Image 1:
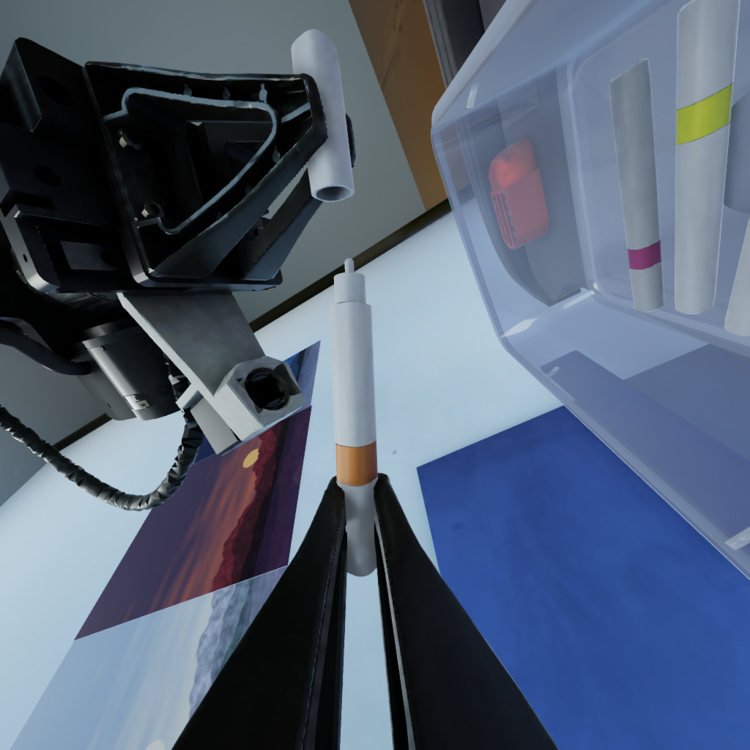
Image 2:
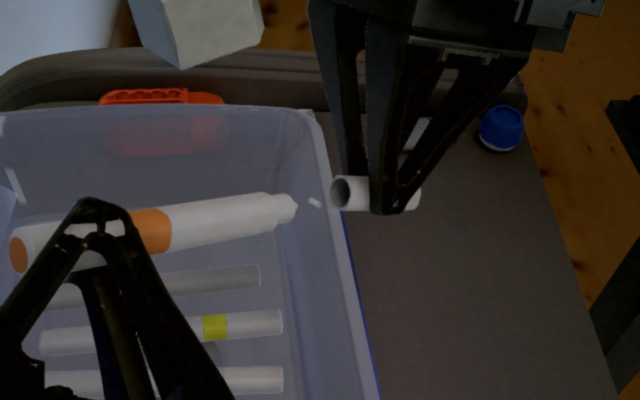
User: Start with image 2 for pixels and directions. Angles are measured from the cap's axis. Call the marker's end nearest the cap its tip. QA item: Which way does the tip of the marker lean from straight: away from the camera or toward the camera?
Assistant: The tip leans 12° away from the camera.

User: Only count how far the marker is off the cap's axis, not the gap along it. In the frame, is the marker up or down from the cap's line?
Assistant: It's down from the line in the frame.

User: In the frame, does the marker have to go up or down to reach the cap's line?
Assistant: It has to go up in the frame.

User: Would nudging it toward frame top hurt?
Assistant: No

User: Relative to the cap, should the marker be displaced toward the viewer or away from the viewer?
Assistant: Away from the viewer

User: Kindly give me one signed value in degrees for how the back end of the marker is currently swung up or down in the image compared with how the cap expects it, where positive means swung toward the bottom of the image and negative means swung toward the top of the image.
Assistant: +7°

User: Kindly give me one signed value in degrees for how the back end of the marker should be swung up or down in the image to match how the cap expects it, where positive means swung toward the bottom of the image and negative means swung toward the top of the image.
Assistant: -7°

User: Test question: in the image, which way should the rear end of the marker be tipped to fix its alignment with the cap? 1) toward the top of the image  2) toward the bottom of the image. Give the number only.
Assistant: 1
